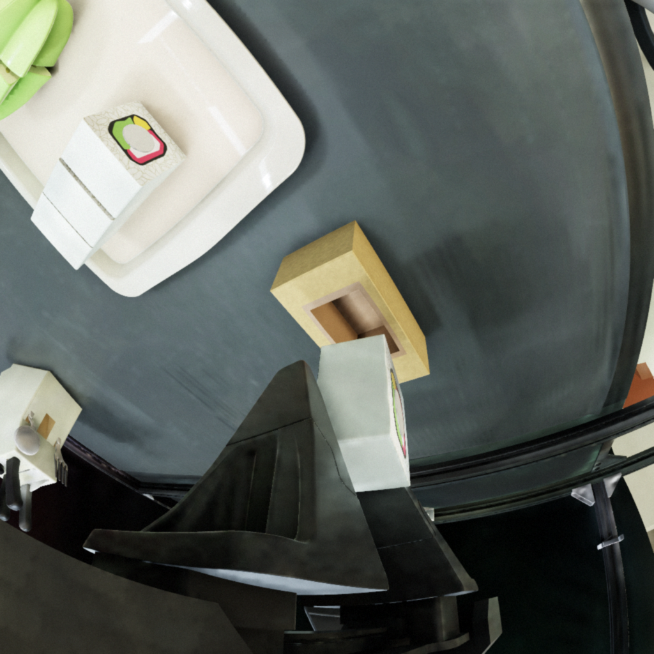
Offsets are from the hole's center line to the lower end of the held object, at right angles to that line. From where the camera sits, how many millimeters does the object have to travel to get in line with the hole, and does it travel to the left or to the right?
4.6 mm, to the left

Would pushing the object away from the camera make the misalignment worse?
No

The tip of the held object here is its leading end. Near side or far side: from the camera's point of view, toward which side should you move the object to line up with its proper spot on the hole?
Far side

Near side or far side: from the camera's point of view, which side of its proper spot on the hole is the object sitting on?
Near side

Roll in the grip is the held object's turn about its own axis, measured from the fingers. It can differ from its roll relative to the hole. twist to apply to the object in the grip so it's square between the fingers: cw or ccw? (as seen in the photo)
ccw

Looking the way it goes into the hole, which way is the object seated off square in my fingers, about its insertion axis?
Clockwise

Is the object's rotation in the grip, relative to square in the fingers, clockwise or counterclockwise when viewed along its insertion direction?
Clockwise

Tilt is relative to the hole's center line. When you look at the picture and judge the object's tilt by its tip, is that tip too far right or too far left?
The tip is too far left.

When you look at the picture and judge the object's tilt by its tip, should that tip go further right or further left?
The tip should go further right.

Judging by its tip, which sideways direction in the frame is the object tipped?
Left

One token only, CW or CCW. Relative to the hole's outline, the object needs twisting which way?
CCW

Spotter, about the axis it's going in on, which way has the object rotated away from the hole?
Clockwise
